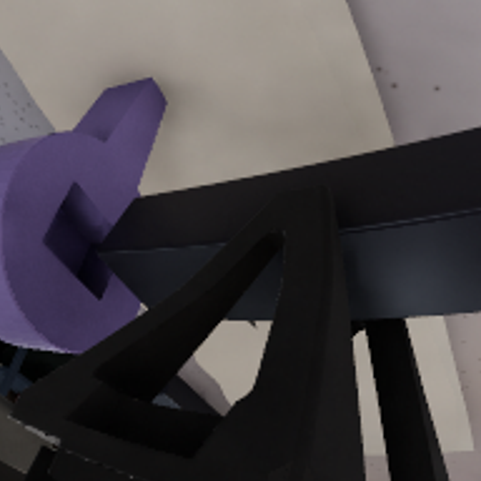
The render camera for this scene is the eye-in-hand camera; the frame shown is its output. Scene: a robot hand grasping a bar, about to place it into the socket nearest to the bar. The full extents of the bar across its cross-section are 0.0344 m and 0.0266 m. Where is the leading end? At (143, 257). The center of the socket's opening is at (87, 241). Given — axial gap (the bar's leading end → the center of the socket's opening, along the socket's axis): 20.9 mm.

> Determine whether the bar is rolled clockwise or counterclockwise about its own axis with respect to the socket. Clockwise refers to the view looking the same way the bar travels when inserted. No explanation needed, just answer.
Clockwise
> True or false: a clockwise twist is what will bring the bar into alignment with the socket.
False
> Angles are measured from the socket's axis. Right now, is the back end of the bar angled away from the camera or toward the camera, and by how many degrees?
Toward the camera, 14 degrees
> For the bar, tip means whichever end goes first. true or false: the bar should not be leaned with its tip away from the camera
true
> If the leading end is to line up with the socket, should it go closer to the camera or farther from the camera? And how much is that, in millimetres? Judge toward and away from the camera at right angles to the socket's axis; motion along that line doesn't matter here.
Closer, 5.2 mm
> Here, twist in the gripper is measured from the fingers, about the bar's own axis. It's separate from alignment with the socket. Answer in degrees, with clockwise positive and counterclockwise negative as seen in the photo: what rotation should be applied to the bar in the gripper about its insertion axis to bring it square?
-6°
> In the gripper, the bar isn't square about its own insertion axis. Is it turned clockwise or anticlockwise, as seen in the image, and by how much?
clockwise, 6°
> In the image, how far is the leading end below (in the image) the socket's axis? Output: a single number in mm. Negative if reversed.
6.6
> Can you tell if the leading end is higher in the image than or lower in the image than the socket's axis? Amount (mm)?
Lower, 6.6 mm
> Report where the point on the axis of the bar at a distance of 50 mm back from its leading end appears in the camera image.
(259, 250)
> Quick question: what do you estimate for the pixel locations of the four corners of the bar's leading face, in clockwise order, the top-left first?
(133, 195), (188, 262), (154, 318), (92, 251)
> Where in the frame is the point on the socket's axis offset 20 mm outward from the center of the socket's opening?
(131, 239)
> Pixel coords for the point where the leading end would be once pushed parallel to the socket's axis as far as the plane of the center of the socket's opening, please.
(97, 259)
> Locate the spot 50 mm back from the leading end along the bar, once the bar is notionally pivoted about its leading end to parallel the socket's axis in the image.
(280, 248)
